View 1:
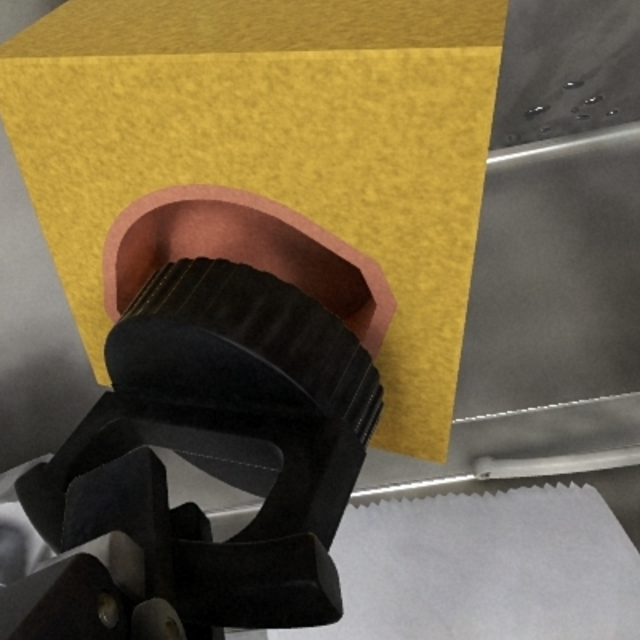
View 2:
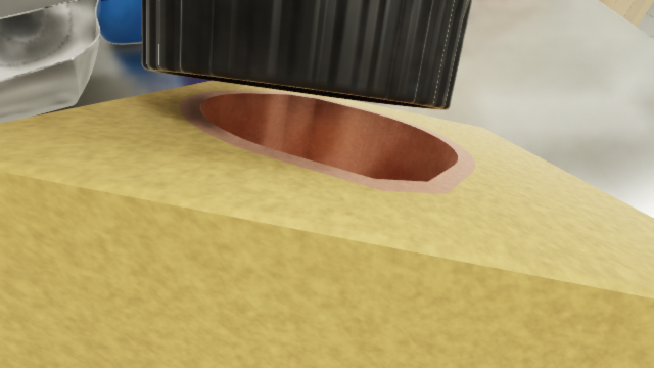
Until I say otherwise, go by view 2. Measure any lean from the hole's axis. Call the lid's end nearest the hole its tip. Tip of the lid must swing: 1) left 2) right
1
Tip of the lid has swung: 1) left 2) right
2
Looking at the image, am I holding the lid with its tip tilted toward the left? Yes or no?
No
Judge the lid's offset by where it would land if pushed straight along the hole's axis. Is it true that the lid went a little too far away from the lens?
No
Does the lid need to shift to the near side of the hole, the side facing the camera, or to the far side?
far
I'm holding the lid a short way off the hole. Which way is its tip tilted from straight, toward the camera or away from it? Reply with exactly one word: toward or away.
toward
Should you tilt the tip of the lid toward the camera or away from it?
away
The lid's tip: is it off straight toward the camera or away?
Toward, by 8°.
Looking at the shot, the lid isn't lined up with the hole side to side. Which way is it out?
Left
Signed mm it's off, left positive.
9.1 mm
